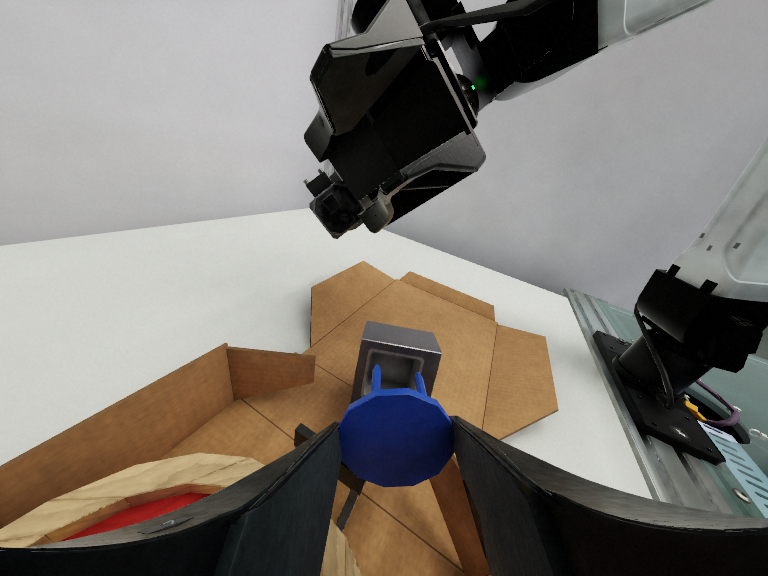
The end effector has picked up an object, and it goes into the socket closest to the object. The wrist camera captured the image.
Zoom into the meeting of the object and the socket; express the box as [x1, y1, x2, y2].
[320, 310, 470, 460]
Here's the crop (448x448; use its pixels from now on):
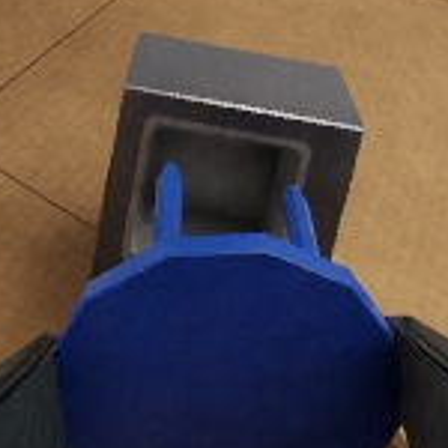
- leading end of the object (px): (218, 229)
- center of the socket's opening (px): (214, 203)
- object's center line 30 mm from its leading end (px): (224, 355)
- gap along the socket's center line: 16.4 mm
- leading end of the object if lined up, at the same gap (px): (214, 250)
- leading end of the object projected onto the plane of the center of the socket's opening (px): (218, 184)

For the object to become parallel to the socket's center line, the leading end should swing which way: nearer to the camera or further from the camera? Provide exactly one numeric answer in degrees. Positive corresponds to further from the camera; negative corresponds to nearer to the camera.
+3.7

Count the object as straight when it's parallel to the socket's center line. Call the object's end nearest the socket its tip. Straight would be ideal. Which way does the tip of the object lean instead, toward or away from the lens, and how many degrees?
Toward the lens, 3.7°

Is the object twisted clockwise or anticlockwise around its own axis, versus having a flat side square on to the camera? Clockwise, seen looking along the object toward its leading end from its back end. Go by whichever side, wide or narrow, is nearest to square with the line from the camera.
clockwise

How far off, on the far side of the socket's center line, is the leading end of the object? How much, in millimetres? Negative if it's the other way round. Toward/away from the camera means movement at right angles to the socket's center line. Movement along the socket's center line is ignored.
-4.8
